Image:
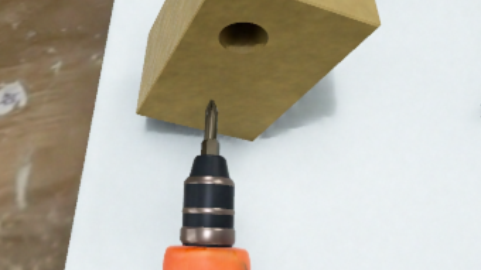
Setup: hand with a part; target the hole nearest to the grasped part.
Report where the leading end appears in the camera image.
[212, 100]
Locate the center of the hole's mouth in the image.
[243, 38]
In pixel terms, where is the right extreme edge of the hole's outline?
[268, 38]
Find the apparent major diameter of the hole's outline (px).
50 px
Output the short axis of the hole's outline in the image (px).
31 px
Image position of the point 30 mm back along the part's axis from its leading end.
[207, 241]
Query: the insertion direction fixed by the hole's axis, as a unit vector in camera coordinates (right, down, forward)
[0.05, -0.77, 0.63]
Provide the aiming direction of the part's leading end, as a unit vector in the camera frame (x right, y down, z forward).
[0.04, -0.92, 0.38]
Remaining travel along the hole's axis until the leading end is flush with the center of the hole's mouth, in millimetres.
13 mm
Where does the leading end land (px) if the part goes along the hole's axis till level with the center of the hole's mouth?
[214, 54]
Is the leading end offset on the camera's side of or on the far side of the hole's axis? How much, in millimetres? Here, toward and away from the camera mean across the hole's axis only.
far side, 7 mm
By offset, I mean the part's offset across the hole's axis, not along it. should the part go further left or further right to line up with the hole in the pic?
further right
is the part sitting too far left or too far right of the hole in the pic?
too far left
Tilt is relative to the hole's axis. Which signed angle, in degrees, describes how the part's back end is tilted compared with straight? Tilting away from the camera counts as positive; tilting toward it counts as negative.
+17°
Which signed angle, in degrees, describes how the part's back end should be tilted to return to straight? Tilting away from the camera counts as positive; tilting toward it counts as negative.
-17°
